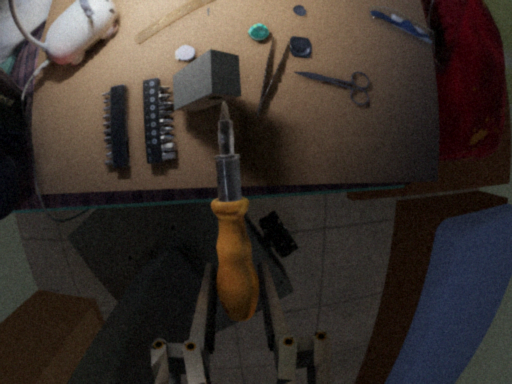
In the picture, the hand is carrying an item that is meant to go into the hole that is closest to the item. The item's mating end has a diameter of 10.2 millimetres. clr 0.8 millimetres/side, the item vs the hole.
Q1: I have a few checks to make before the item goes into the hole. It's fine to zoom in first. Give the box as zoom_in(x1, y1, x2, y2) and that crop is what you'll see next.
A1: zoom_in(170, 70, 270, 170)
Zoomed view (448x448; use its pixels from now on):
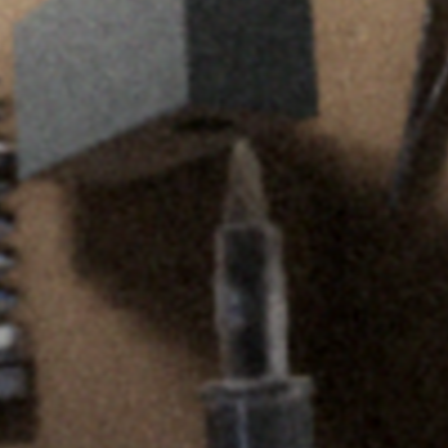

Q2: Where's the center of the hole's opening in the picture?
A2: [202, 126]

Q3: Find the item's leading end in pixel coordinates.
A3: [242, 140]

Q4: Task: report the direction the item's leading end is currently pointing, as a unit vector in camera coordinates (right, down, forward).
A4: [-0.05, -0.98, -0.20]

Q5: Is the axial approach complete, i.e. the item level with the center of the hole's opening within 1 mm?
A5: no

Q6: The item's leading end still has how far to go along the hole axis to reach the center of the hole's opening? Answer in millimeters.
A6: 8 mm

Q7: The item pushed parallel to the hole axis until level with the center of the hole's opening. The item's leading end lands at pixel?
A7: [240, 95]

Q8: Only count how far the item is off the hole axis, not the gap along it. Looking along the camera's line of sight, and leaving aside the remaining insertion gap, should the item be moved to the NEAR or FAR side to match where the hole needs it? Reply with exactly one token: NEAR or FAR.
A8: FAR

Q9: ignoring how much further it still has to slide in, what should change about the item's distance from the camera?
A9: make it farther

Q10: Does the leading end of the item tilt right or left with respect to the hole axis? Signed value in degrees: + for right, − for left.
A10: 1
